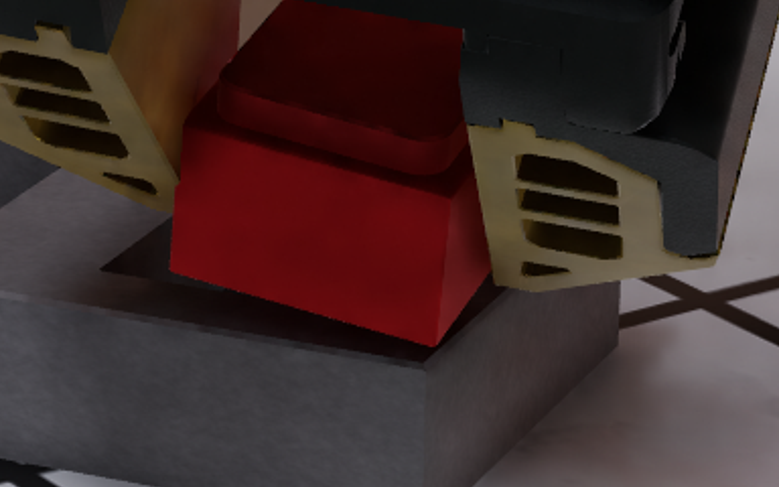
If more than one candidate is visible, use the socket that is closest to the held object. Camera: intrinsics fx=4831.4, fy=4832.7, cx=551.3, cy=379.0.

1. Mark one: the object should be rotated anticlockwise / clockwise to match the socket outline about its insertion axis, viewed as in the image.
clockwise
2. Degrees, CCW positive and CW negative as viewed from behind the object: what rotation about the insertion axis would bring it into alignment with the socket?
-2°
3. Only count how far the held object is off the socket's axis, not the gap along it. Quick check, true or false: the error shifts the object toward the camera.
True
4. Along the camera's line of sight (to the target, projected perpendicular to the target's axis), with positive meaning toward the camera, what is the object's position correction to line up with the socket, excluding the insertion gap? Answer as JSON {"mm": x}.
{"mm": -17.8}
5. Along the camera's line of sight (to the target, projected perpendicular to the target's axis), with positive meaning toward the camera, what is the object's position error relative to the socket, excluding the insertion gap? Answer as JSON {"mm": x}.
{"mm": 17.8}
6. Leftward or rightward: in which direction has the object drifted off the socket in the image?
Rightward
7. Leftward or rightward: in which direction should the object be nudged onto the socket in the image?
Leftward
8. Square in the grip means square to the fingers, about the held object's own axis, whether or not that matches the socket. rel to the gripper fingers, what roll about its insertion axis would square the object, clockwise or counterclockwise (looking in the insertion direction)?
counterclockwise
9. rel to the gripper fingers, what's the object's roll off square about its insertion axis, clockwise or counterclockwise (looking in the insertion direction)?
clockwise
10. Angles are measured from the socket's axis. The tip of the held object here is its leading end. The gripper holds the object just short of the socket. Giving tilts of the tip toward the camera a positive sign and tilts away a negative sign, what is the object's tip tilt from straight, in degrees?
-13°
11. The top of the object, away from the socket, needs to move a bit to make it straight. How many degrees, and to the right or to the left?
3° to the left
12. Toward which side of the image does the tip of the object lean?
Left
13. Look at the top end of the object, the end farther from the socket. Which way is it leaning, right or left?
Right
